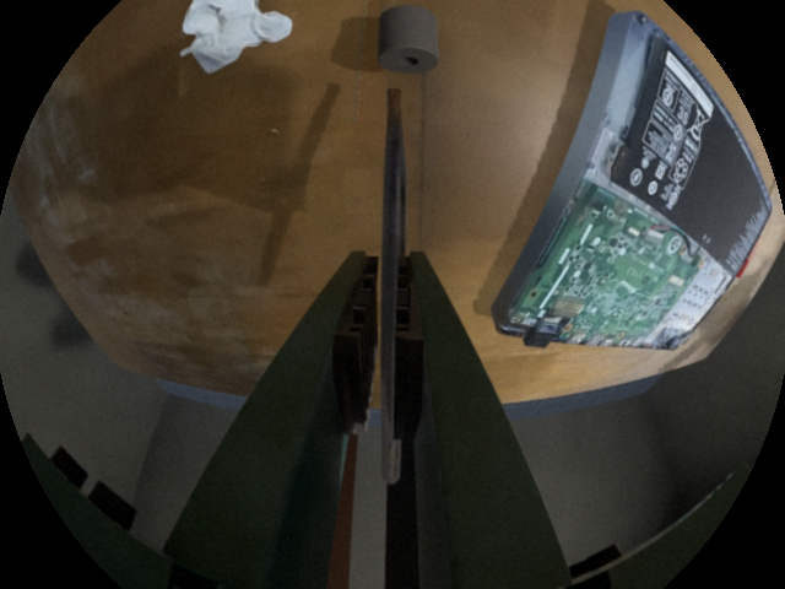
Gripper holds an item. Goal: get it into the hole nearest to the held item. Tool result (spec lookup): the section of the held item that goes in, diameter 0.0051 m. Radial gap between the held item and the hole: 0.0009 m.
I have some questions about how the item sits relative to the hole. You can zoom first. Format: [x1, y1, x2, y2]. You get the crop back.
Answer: [290, 0, 460, 170]
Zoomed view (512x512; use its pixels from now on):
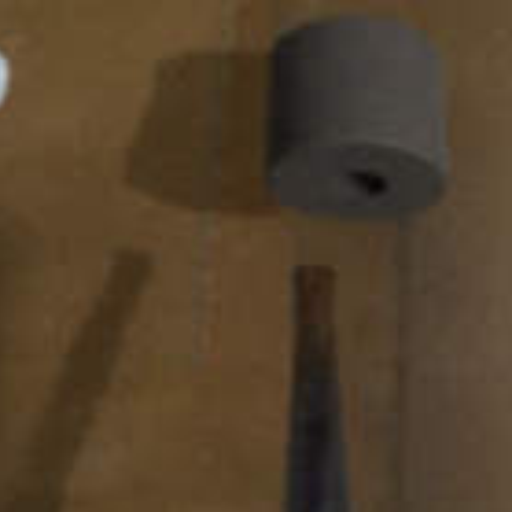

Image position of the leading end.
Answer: (314, 275)

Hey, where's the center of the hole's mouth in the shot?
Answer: (356, 184)

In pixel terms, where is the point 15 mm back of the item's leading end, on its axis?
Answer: (313, 391)

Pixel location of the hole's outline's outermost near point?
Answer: (357, 171)

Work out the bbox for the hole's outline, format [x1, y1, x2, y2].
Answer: [326, 171, 386, 197]

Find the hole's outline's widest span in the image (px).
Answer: 60

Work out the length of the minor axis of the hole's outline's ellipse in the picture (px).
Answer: 26

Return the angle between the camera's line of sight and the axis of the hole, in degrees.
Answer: 61

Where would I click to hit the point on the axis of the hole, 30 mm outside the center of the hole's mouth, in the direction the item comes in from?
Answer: (357, 414)

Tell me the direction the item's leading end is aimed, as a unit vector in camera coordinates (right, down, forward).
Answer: [0.01, -0.99, -0.16]

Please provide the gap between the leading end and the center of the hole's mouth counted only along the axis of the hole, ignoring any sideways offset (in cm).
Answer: 1.40

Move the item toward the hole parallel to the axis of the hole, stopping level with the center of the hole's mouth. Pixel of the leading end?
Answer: (314, 172)

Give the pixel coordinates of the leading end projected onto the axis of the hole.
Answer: (357, 286)

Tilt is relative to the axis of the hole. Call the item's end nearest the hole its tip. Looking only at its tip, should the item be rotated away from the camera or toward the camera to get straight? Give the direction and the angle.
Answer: Toward the camera, 10°

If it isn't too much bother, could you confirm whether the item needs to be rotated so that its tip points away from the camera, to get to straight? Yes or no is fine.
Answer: No

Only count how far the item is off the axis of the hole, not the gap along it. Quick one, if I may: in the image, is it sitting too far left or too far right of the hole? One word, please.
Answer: left

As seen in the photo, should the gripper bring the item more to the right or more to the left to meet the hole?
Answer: It should bring it more to the right.

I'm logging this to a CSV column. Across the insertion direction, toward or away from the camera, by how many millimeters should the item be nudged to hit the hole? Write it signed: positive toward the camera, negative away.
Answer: -3.1

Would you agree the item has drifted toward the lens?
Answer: Yes
